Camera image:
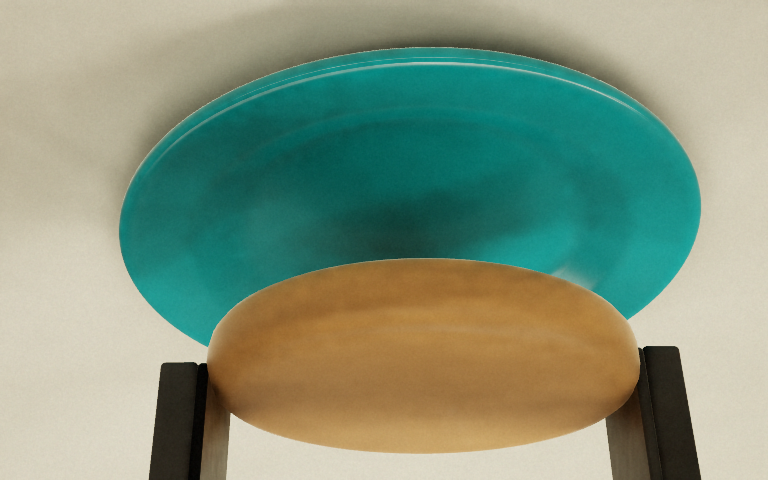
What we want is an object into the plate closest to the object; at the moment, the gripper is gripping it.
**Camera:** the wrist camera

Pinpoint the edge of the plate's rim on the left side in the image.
(161, 283)
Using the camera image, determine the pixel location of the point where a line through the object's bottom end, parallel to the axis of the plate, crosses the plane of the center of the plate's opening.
(414, 247)
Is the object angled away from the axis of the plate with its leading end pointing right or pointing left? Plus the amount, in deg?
right, 3 degrees
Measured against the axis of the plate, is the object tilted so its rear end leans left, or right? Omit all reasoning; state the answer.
left
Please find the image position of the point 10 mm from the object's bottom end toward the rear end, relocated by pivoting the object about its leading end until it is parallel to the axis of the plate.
(424, 402)
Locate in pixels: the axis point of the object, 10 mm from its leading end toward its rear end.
(421, 405)
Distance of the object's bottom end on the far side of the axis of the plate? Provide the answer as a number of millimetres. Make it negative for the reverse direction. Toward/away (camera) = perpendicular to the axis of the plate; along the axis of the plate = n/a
-6
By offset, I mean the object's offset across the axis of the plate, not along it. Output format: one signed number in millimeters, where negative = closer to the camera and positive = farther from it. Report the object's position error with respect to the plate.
-6
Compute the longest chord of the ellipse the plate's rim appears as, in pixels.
525 px
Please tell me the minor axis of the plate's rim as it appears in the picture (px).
290 px
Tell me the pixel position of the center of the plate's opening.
(412, 267)
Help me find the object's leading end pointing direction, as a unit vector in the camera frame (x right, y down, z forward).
[0.01, -0.88, 0.48]
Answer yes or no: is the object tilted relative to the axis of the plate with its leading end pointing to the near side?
yes
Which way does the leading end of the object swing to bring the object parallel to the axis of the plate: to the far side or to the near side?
far side
